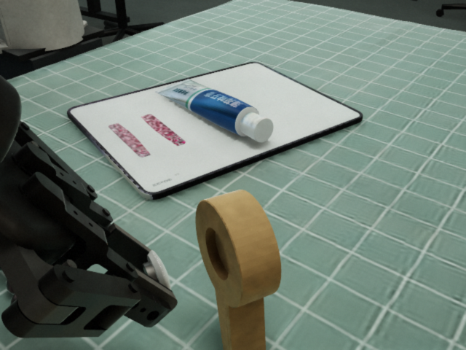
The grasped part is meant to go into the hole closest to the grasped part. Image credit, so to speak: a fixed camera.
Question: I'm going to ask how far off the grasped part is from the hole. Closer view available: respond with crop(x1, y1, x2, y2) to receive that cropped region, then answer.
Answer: crop(140, 200, 270, 330)
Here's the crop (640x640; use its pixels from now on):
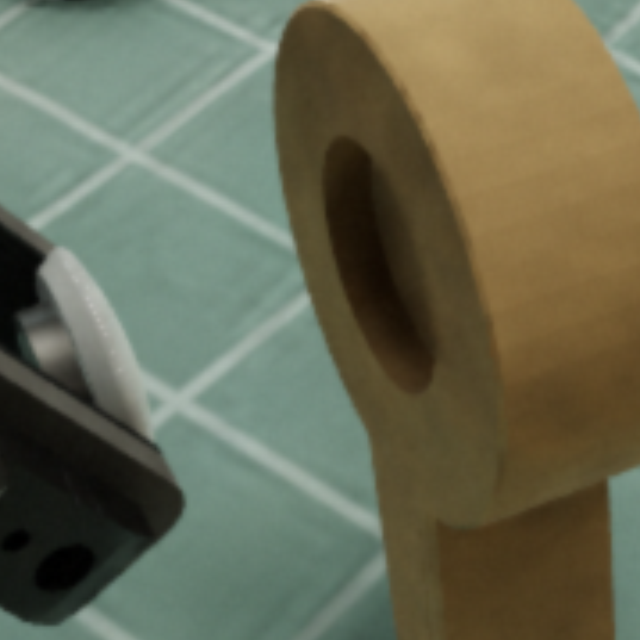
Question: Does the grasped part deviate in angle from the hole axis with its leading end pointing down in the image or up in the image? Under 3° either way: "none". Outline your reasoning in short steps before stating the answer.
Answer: Leading end at [132, 357]
10 mm back along its center line: [49, 391]
If it were straight, that would be at [48, 384]
The difference has a component of 6.5 px down in the image
At about 8.93 px/mm, that's 6.5 / 8.93 = 0.7 mm
Its back end leans asin(0.7 / 10) = 4° that way, so its leading end points up in the image
Answer: Up
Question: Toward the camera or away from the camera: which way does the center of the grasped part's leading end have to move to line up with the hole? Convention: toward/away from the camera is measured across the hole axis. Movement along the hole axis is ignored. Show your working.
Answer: Leading end at [132, 357], hole at [376, 265]
Gap along the axis ≈ 30.1 mm
Pushed straight in, it lands at [370, 278]
Its miss has a component of 9.5 px away from the camera
Scale that way ≈ 2.54 px/mm
Offset = 9.5 / 2.54 = 3.7 mm
Answer: Toward
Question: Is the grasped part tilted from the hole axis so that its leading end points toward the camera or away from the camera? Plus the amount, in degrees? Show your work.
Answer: If it were straight, the grasped part would be seen about 78° from end-on
It's seen about 83° from end-on
Its back end leans 83 - 78 = 5° away from the camera, so its leading end points toward the camera
Answer: Toward, 5°
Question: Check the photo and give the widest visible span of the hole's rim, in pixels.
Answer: 271 px
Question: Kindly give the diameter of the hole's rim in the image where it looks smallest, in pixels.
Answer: 81 px
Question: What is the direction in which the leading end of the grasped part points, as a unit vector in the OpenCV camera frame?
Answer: [0.89, -0.32, 0.31]
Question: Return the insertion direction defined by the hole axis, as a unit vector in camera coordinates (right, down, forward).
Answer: [0.90, -0.24, 0.38]
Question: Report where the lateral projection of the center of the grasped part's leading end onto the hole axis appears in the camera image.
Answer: [135, 344]
